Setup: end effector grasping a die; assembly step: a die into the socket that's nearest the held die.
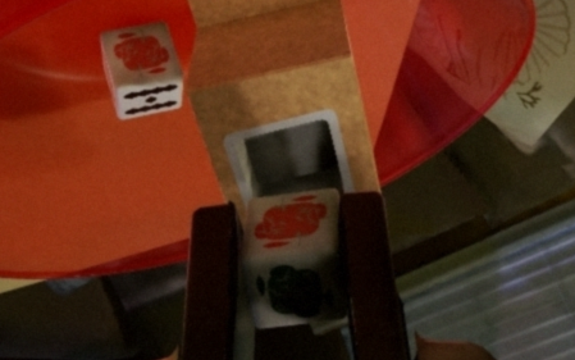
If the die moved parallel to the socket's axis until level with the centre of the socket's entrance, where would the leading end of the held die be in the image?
(295, 193)
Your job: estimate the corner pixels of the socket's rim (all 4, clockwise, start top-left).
(232, 138), (327, 118), (346, 197), (257, 215)
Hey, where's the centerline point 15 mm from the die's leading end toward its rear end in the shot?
(297, 287)
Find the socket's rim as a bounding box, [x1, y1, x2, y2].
[232, 118, 346, 215]
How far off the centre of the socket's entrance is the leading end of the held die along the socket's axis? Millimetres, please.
10 mm
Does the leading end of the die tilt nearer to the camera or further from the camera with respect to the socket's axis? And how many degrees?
Nearer, 1 degree
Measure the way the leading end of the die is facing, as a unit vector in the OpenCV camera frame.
[-0.01, -0.56, 0.83]
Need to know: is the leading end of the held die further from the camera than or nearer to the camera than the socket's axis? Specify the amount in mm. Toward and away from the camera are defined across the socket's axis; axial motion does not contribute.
Further, 6 mm
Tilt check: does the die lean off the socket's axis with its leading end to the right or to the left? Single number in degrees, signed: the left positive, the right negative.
-1
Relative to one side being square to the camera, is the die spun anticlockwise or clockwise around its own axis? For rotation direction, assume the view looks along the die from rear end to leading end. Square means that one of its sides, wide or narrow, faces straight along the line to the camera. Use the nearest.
Anticlockwise
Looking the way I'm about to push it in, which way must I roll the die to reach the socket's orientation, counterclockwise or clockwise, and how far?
Counterclockwise, 7°.
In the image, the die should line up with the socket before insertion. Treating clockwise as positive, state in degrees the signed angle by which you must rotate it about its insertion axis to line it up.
-7°
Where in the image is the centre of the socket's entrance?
(290, 169)
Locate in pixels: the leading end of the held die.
(297, 226)
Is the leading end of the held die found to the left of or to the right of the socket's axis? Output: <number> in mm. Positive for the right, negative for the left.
+1
